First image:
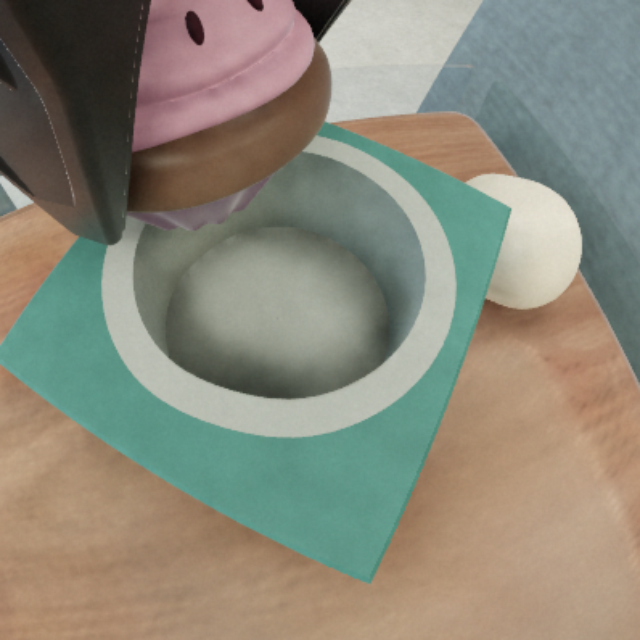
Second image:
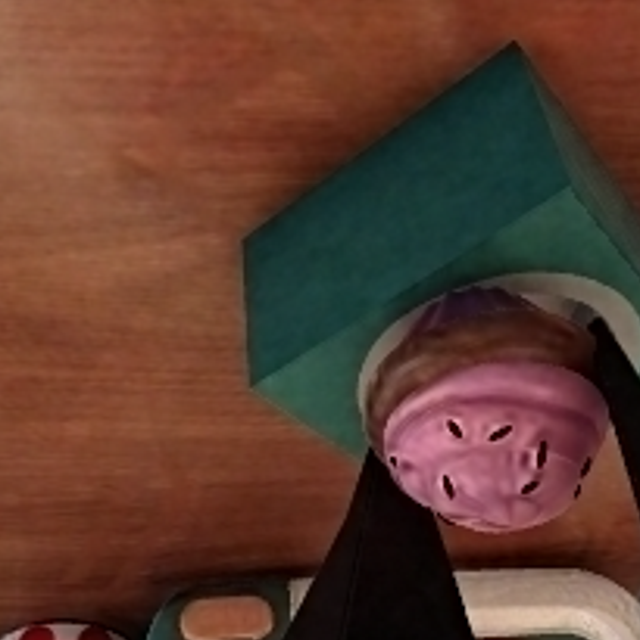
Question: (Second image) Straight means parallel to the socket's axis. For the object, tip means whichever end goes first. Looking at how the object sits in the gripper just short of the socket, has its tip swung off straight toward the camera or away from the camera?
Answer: Its tip has swung 2° away from the camera.
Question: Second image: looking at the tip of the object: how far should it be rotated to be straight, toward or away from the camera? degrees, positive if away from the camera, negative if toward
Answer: -2°
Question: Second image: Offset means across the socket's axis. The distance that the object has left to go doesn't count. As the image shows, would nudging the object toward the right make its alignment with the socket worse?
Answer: No
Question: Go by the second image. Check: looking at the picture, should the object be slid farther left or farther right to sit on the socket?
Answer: Farther right
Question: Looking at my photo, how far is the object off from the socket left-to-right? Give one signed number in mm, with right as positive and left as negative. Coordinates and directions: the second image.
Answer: -3.5 mm
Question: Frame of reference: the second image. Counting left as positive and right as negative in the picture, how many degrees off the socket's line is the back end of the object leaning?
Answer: 2°
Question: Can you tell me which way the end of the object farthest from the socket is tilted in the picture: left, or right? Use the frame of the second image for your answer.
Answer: Left
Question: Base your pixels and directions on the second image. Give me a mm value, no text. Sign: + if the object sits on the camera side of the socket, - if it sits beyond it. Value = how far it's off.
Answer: 23.3
